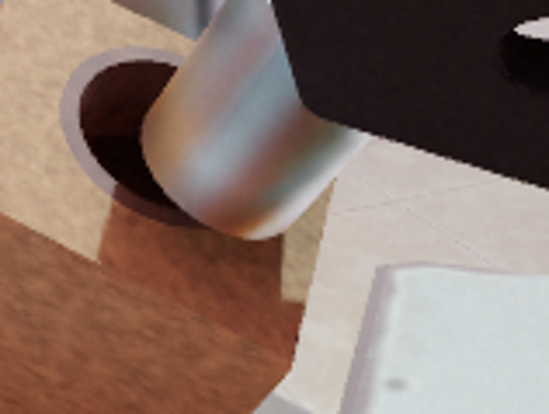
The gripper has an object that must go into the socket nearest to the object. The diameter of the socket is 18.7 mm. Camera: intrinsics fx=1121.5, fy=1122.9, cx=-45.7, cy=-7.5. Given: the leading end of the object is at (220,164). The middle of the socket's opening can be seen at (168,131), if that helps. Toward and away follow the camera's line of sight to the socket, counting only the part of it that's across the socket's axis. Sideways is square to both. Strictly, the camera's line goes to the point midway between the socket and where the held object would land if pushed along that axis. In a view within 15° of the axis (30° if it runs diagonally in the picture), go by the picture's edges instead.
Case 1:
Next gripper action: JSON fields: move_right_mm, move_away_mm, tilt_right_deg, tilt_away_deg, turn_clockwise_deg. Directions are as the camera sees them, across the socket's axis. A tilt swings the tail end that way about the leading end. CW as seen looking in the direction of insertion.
{"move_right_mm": -5.8, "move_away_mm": 3.3, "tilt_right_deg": -5, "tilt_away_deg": -6, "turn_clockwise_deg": 0}
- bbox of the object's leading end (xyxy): [141, 97, 299, 238]
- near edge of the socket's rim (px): (130,191)
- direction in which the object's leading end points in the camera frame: [-0.33, 0.70, 0.63]
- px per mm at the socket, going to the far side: 7.1
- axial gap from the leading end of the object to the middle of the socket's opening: 3.2 mm
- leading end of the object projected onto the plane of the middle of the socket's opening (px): (208,183)
